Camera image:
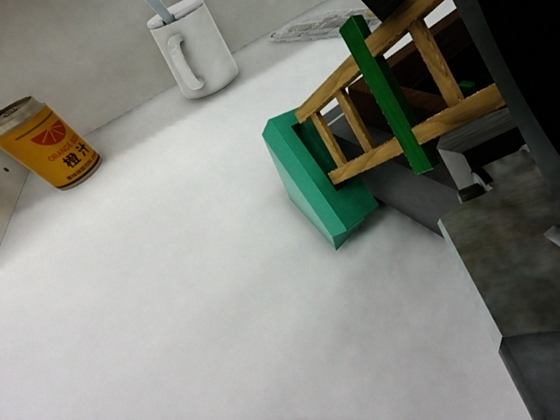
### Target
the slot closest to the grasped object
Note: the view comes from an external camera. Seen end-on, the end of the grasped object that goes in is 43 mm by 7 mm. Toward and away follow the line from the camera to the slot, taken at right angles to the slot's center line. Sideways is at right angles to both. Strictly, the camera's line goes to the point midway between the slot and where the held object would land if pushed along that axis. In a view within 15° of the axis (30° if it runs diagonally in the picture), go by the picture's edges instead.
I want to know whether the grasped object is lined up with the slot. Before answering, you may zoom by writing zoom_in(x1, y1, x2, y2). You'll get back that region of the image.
zoom_in(170, 0, 490, 320)
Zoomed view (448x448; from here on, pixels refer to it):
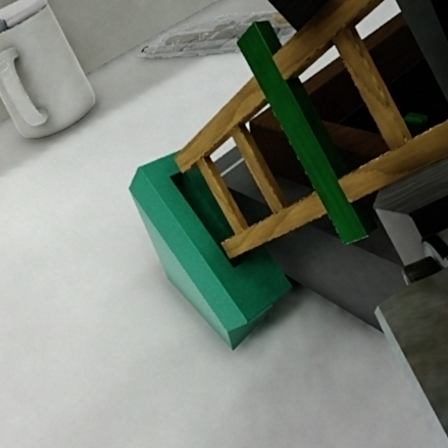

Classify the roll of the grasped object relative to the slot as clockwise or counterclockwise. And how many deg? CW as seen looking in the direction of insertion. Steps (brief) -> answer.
Across its leading end, its midline runs from (179, 155) to (234, 256)
Matched to the slot, that would run from (179, 155) to (235, 256)
So it's rolled about 0°
=> 0 deg

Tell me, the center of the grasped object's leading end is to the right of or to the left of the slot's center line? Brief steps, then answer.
Leading end at (207, 206), slot at (208, 218)
Gap along the axis ≈ 5.1 mm
Pushed straight in, it lands at (201, 213)
Its miss has a component of 8.3 px left
Scale that way ≈ 2.57 px/mm
Offset = 8.3 / 2.57 = 3.2 mm
=> Left

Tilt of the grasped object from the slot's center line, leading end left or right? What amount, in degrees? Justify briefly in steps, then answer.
Leading end at (207, 206)
50 mm back along its center line: (323, 124)
If it were straight, that would be at (295, 103)
The difference has a component of 34.7 px right
At about 3.87 px/mm, that's 34.7 / 3.87 = 9.0 mm
Its rear end leans asin(9.0 / 50) = 10° that way, so its leading end points left
=> Left, 10 deg

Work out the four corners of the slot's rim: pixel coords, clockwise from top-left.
(169, 176), (183, 170), (247, 259), (233, 268)

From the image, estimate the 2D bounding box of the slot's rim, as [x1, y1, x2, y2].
[169, 170, 247, 268]

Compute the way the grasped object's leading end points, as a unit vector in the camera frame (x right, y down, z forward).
[-0.48, 0.23, 0.84]

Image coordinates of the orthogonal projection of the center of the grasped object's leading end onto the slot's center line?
(214, 211)
